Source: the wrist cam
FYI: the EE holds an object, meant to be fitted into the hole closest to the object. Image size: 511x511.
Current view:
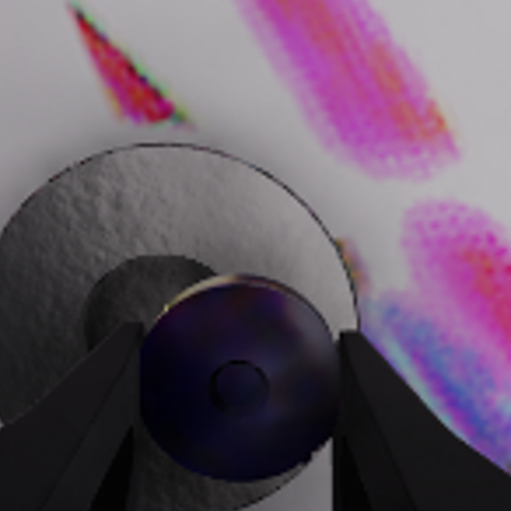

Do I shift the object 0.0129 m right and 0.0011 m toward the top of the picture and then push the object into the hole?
Not yet. That move goes the wrong way. Swing the object's tail end 3 degrees toward the top of the picture, pivoting on its leading end. Move the object 0.0129 m left and 0.0011 m toward the top of the picture. Then guide it straight in.
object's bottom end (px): [240, 366]
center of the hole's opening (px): [162, 340]
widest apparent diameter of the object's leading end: 192 px
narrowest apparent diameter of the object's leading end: 181 px
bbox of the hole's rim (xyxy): [76, 254, 249, 423]
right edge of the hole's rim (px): [250, 341]
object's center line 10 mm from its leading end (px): [239, 386]
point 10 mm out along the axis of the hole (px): [155, 351]
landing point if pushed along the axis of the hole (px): [242, 348]
